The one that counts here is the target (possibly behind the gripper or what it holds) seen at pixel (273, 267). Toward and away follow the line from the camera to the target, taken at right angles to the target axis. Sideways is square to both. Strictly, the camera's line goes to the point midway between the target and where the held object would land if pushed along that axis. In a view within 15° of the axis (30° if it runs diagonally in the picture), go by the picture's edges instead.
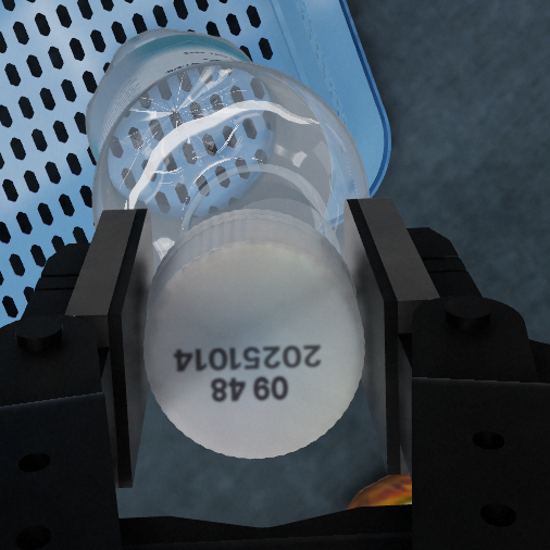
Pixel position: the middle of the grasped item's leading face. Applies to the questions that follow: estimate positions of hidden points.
(252,313)
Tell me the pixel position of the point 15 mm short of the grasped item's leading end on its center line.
(254,353)
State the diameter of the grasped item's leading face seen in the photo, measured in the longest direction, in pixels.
212 px
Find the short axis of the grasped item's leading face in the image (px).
208 px
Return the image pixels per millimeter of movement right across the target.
5.7
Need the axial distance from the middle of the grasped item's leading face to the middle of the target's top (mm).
33.2 mm
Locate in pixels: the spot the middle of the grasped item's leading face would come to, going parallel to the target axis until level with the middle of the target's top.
(217,244)
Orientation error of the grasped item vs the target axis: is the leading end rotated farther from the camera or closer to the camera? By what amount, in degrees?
Farther, 6.3 degrees
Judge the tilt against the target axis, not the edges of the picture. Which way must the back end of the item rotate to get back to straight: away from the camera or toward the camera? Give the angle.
Away from the camera, 6.3°
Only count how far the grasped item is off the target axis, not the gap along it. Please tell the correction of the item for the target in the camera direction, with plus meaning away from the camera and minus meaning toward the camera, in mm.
+9.0 mm
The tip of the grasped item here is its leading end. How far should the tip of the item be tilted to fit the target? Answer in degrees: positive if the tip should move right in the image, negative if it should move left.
-7.8°
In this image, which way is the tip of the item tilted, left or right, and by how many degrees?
Right, 7.8 degrees
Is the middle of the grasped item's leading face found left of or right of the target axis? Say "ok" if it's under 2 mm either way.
Left
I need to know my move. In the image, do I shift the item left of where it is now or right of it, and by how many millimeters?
Right of it, 6.5 mm
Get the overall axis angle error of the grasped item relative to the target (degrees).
10.0 degrees
